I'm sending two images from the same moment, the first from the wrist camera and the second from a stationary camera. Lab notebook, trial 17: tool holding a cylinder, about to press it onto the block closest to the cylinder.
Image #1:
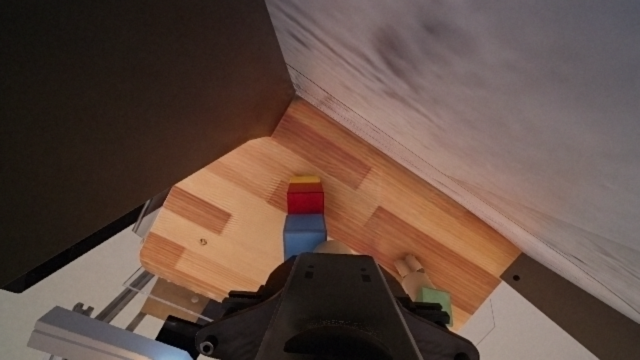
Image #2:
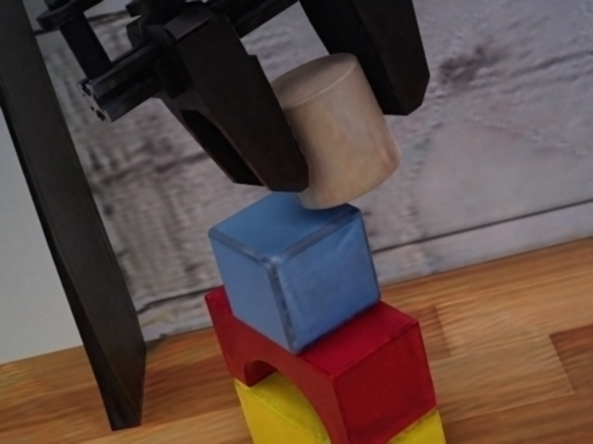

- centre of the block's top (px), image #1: (305, 250)
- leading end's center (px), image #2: (349, 178)
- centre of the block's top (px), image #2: (282, 218)

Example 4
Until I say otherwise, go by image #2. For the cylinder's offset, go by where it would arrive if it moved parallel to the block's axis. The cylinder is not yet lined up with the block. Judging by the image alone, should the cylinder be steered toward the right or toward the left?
Toward the left

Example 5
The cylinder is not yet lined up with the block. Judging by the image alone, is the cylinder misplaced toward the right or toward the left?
Toward the right
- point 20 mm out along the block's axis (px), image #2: (263, 150)
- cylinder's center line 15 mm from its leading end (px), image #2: (325, 128)
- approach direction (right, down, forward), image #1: [-0.06, -0.26, 0.96]

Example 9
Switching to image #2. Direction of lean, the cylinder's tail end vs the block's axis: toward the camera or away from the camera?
away
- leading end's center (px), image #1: (332, 260)

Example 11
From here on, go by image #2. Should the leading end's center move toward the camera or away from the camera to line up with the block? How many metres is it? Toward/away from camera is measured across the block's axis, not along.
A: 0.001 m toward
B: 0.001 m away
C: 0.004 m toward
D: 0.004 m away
C
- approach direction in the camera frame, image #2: [0.23, 0.84, 0.50]
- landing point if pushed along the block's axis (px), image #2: (352, 191)
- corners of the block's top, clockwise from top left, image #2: (204, 228), (294, 176), (362, 207), (268, 264)
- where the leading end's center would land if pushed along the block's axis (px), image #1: (331, 257)
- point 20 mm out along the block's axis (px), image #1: (305, 268)

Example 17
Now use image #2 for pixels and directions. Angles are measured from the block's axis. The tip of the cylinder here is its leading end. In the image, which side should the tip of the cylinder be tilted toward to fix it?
Left
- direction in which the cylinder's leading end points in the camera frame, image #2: [0.42, 0.82, 0.38]

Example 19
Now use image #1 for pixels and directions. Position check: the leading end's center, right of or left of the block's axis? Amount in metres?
0.018 m right

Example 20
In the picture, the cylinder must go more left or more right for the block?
More left
